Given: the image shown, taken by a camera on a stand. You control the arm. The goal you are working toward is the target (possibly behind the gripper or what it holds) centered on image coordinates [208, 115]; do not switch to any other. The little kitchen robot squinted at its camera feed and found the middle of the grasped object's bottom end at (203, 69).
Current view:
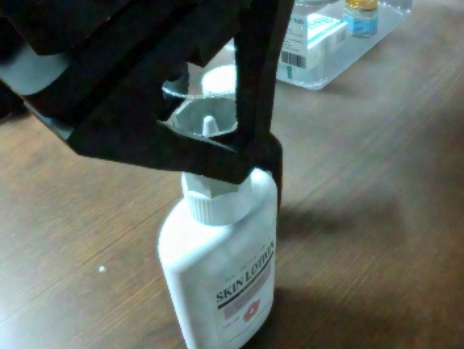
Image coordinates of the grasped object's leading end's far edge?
(200, 45)
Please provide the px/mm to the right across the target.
3.0
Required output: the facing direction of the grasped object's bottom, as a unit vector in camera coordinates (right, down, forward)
[0.15, 0.68, 0.72]
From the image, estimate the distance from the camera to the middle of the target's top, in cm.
14.5 cm
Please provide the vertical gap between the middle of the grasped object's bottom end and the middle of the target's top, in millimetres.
18
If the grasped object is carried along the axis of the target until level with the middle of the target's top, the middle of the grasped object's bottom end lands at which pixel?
(209, 116)
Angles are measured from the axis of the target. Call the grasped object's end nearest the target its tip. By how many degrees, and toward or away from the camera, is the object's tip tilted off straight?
5 degrees, away from the camera.
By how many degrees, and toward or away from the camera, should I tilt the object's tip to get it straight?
5 degrees, toward the camera.
